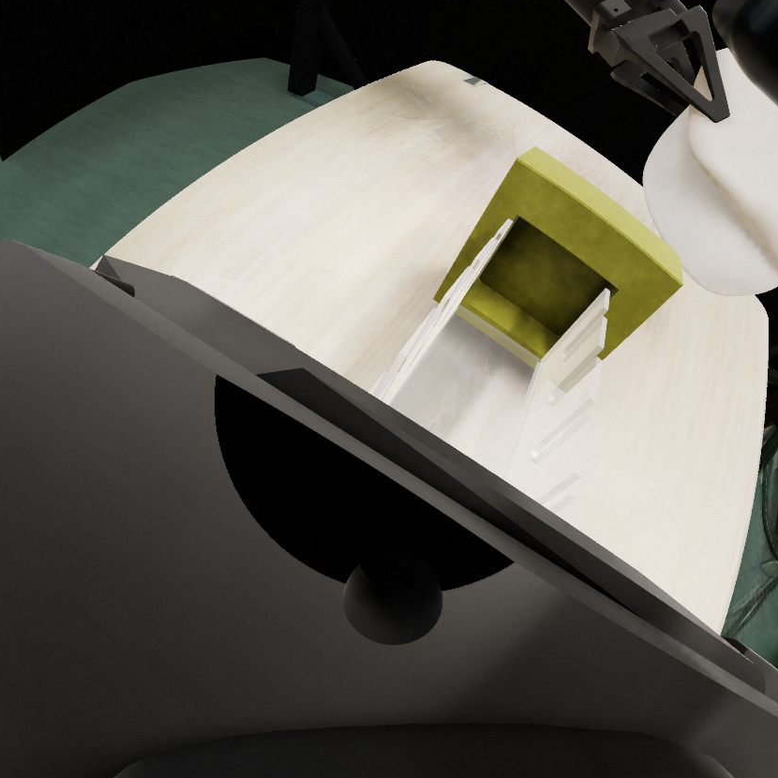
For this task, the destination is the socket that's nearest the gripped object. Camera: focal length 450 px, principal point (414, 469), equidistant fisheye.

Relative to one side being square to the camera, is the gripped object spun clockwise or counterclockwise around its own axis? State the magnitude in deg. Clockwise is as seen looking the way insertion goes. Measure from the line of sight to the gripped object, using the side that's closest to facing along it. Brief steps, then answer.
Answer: Across its leading end, its midline runs from (479, 263) to (574, 329)
Square to the camera, that would run from (475, 272) to (579, 322)
So it's rolled about 11° clockwise
Answer: 11 deg clockwise
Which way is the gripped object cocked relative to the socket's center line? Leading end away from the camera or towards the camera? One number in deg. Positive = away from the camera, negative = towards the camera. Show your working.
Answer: If it were straight, the gripped object would be seen about 31° from end-on
It's seen about 27° from end-on
Its tail end leans 31 - 27 = 4° towards the camera, so its leading end points away from the camera
Answer: 4
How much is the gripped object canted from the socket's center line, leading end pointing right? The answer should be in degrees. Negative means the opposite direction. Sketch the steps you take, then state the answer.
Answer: Leading end at (528, 296)
50 mm back along its center line: (508, 337)
If it were straight, that would be at (503, 340)
The difference has a component of 3.3 px right
At about 2.02 px/mm, that's 3.3 / 2.02 = 1.6 mm
Its tail end leans asin(1.6 / 50) = 2° that way, so its leading end points left
Answer: -2
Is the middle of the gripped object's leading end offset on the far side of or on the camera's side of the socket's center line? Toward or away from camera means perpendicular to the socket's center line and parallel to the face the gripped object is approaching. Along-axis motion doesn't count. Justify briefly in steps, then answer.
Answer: Leading end at (528, 296), socket at (536, 293)
Gap along the axis ≈ 5.7 mm
Pushed straight in, it lands at (530, 291)
Its miss has a component of 1.9 px away from the camera
Scale that way ≈ 1.42 px/mm
Offset = 1.9 / 1.42 = 1.3 mm
Answer: Far side
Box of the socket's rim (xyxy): [461, 214, 619, 361]
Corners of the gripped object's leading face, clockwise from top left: (508, 218), (610, 290), (542, 364), (453, 304)
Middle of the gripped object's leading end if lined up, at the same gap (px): (533, 297)
